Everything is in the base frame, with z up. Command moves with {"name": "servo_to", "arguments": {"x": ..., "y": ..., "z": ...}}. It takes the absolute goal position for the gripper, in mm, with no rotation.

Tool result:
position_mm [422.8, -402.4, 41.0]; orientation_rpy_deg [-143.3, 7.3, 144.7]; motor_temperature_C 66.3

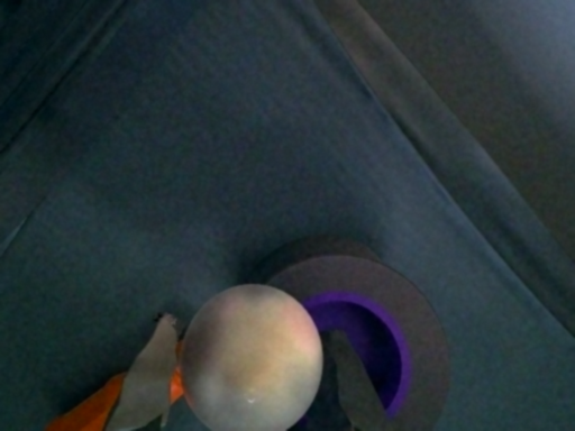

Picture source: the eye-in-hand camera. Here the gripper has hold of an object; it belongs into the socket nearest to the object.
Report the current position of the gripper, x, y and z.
[422.8, -402.4, 41.0]
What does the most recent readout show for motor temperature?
66.3 C
